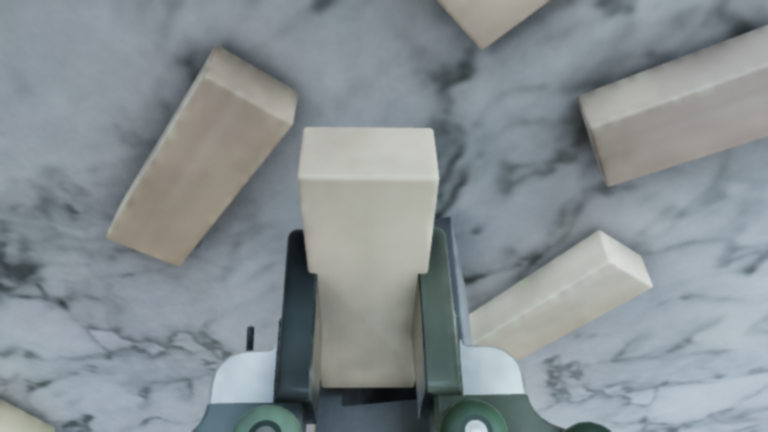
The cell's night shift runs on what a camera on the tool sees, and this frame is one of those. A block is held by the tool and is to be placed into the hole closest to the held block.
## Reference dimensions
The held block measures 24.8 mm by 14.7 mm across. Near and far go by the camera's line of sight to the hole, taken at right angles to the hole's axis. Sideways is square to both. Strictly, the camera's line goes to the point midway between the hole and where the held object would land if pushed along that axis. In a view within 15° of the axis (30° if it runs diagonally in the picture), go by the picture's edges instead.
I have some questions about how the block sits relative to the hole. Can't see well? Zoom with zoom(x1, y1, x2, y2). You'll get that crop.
zoom(150, 52, 530, 432)
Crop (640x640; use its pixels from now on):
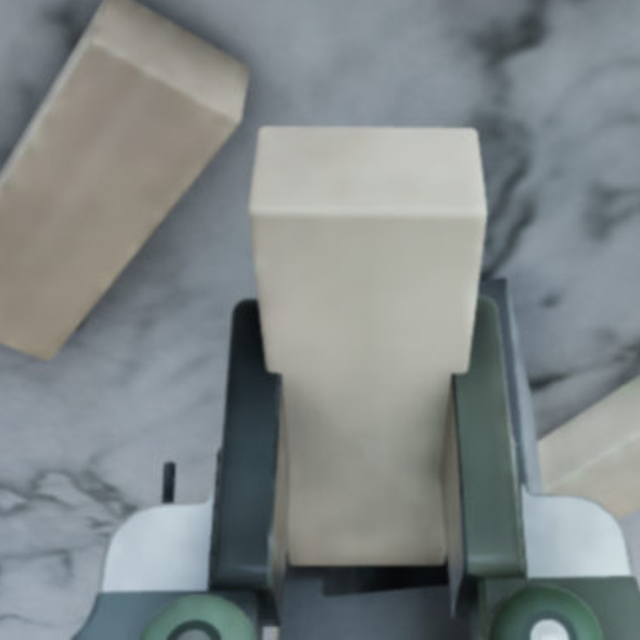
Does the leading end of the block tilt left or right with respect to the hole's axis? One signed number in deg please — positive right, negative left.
-13.4
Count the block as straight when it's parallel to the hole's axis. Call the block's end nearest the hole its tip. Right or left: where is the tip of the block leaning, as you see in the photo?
left
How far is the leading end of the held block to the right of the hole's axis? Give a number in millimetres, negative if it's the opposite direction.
-3
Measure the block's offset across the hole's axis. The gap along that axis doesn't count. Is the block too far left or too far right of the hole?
left
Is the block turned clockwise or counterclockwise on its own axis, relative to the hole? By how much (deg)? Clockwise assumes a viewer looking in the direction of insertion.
1.1 deg counterclockwise
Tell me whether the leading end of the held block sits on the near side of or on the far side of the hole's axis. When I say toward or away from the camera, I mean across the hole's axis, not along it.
Far side
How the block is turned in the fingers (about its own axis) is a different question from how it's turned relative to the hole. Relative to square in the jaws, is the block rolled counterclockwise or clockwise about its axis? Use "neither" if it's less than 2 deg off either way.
neither
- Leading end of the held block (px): (366, 526)
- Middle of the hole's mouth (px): (398, 545)
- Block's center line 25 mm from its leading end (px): (367, 437)
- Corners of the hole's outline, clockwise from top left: (326, 512), (471, 495), (476, 582), (322, 597)
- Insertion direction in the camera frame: [0.22, 0.66, 0.71]
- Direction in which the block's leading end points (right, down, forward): [-0.02, 0.70, 0.72]
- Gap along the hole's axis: 7 mm
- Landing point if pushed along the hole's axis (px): (376, 545)
